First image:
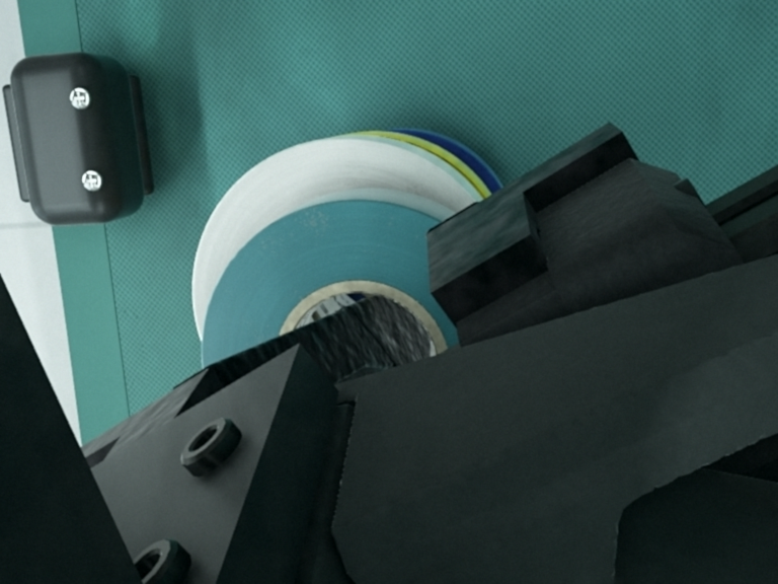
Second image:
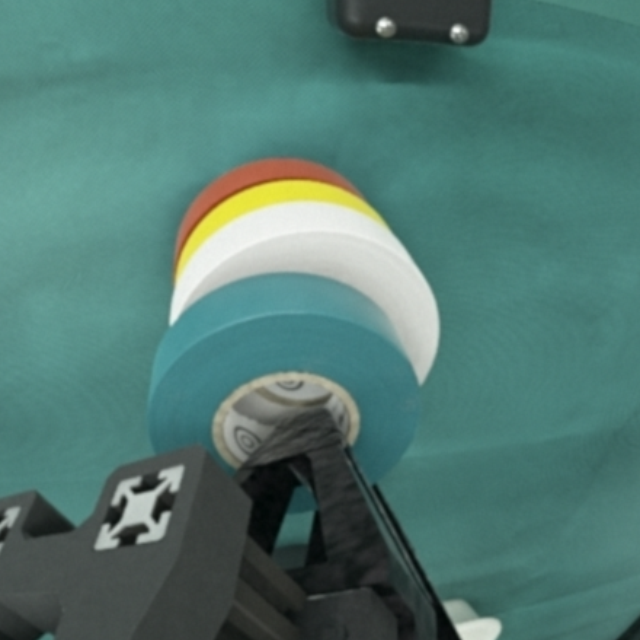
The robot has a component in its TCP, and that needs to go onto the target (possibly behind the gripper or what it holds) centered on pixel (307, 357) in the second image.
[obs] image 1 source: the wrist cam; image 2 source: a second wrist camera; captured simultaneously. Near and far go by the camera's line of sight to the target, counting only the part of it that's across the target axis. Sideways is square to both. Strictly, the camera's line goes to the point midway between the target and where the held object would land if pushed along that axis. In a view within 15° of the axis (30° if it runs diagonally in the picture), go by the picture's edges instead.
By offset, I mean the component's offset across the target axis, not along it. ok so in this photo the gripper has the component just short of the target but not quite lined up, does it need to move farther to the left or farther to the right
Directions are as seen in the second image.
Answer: farther to the right
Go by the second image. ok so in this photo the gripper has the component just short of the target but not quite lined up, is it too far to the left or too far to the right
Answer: too far to the left
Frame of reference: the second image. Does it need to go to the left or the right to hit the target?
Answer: right
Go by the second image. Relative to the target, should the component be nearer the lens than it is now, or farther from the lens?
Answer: Nearer
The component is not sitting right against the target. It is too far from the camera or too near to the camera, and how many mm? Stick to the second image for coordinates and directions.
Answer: Too far from the camera, by 4.5 mm.
